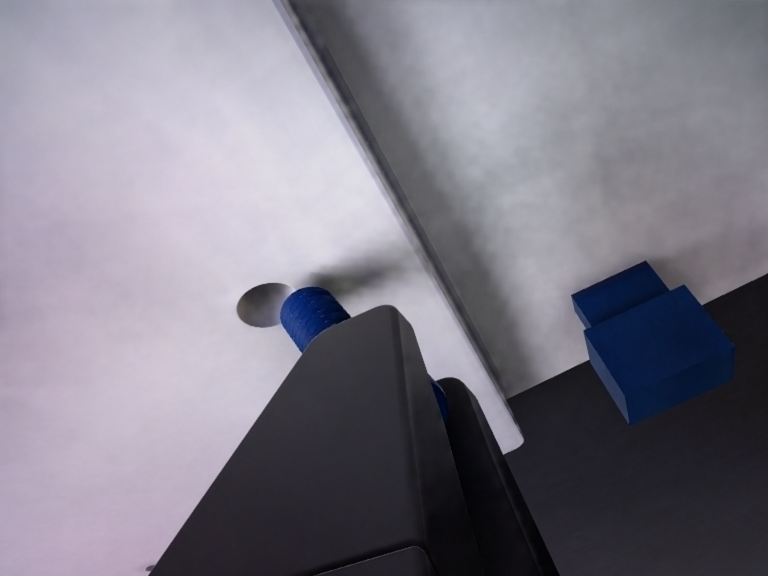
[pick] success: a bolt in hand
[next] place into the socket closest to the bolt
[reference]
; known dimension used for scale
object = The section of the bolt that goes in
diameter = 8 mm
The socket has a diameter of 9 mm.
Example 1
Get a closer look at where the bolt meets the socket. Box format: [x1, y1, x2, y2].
[200, 170, 430, 400]
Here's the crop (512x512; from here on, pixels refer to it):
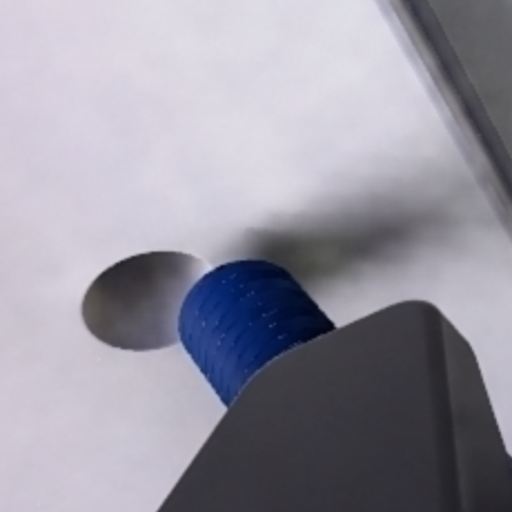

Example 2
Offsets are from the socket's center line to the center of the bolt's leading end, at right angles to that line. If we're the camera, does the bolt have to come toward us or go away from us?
away from us

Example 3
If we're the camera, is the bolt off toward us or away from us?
toward us

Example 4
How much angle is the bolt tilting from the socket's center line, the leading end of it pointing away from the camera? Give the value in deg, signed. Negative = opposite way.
15

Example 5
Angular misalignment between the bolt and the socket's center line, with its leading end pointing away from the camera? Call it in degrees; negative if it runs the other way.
15

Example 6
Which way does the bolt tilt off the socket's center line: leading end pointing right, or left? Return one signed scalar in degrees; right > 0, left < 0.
-12

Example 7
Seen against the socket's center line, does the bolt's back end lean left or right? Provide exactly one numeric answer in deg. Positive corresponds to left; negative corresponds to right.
-12
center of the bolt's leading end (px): [238, 311]
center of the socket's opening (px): [153, 303]
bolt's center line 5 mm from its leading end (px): [267, 349]
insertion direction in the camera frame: [-0.28, -0.69, 0.67]
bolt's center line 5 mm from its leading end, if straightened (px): [254, 369]
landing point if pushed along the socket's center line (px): [226, 271]
